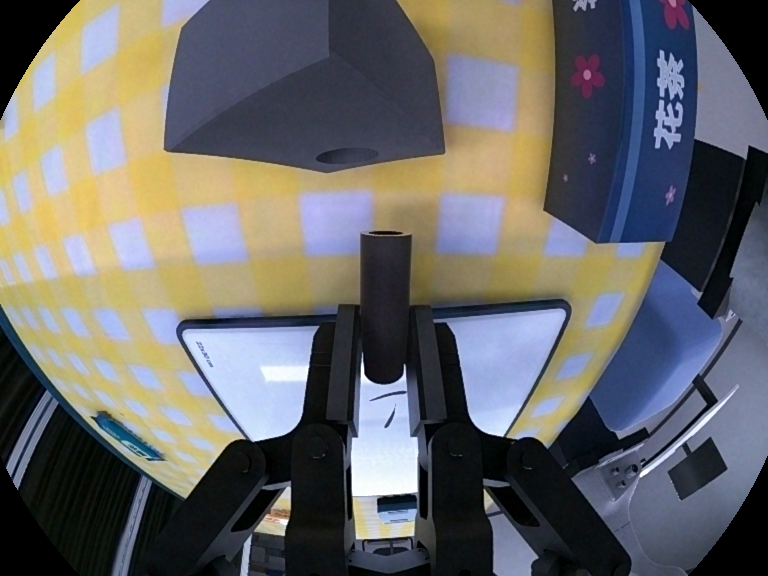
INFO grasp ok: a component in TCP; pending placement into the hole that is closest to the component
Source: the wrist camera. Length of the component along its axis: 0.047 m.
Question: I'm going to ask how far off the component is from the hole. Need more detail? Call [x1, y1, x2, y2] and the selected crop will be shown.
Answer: [160, 80, 510, 430]
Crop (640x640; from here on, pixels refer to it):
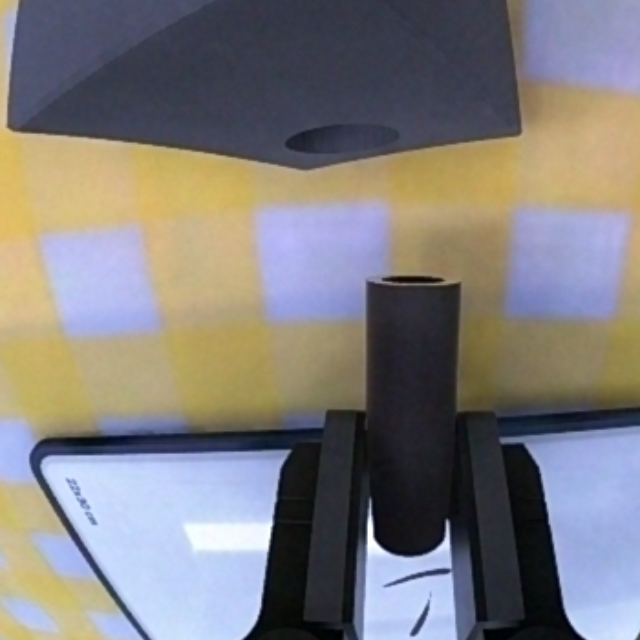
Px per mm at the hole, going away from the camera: 1.8
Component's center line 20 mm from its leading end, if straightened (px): [421, 399]
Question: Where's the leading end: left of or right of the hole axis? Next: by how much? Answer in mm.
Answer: 9.2 mm right
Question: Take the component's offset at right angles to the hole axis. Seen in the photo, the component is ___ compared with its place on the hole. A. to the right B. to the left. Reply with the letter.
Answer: A
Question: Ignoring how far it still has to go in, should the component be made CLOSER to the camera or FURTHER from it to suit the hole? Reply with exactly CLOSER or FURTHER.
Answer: CLOSER
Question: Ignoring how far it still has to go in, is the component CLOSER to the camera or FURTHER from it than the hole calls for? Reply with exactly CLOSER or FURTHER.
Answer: FURTHER
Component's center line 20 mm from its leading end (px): [411, 398]
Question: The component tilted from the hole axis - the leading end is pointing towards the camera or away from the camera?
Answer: Towards
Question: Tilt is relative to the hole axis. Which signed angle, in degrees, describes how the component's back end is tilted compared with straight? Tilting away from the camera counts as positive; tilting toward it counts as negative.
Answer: +4°
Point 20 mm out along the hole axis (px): [351, 277]
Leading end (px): [413, 277]
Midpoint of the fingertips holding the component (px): [409, 472]
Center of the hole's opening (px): [341, 139]
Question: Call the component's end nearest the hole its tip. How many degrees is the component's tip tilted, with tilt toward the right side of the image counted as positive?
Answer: 4°
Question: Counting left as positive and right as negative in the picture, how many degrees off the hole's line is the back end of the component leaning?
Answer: 4°
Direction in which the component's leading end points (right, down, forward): [0.01, -0.96, -0.27]
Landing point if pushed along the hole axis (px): [403, 149]
